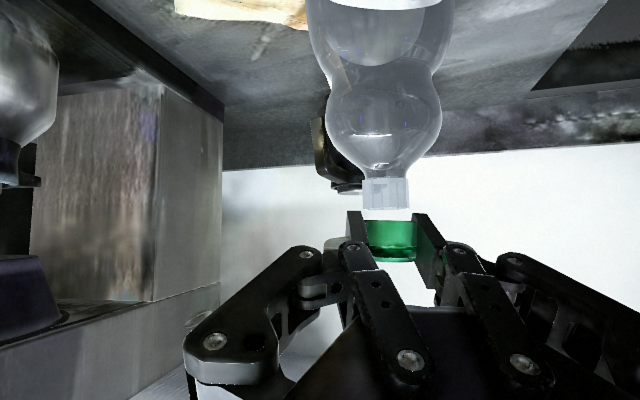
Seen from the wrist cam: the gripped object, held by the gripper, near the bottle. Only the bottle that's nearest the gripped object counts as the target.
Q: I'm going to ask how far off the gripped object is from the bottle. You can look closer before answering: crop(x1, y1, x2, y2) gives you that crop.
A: crop(350, 180, 450, 280)
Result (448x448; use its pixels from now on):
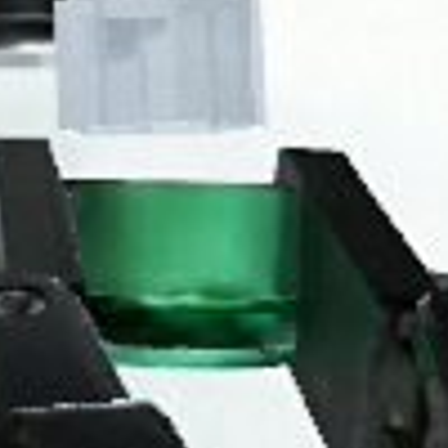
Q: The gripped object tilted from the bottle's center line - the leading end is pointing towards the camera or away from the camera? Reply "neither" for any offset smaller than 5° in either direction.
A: neither
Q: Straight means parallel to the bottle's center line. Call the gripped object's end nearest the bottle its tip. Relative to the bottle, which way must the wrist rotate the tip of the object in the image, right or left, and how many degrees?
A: Left, 2 degrees
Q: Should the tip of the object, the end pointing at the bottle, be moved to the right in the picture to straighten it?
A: No
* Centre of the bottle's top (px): (161, 130)
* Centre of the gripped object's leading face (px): (164, 181)
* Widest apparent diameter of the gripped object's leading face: 268 px
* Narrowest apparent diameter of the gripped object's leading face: 5 px
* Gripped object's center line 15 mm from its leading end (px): (163, 312)
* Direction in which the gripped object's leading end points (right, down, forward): [0.02, -1.00, 0.08]
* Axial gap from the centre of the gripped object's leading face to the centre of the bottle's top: 0.0065 m
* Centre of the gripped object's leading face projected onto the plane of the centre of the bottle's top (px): (162, 126)
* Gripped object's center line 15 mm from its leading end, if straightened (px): (168, 312)
